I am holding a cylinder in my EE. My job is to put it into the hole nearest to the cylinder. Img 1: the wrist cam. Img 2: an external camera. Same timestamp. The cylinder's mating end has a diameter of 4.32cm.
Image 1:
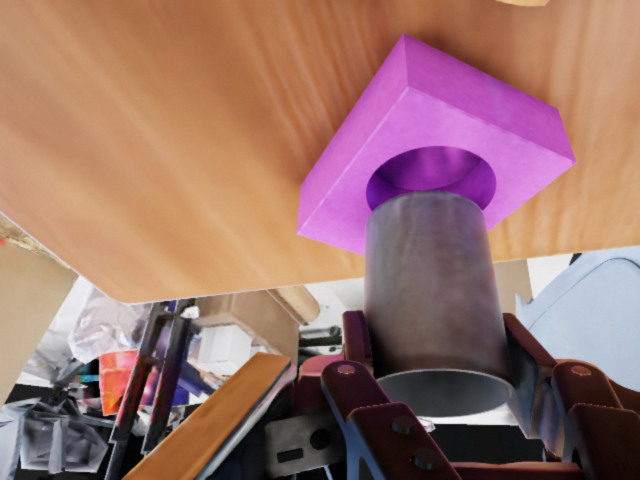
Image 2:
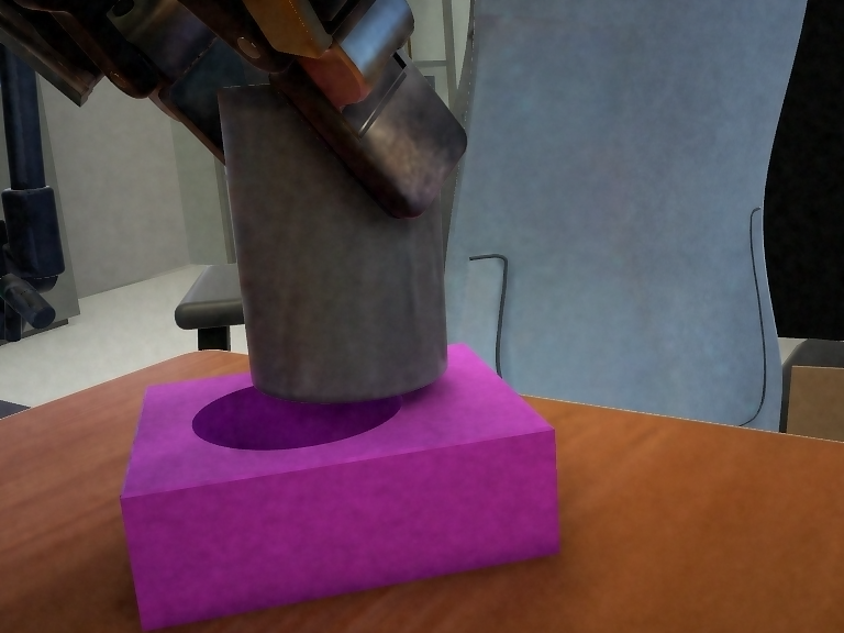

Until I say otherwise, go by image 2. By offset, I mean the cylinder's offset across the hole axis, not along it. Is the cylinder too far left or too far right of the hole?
right

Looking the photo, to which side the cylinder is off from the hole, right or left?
Right

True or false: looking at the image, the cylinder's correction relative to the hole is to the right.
False

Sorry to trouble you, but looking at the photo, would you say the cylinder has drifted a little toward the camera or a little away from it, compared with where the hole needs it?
away

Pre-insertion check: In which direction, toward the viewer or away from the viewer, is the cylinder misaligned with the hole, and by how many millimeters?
Away from the viewer, 7 mm

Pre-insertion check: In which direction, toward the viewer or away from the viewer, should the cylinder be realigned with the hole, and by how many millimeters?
Toward the viewer, 7 mm
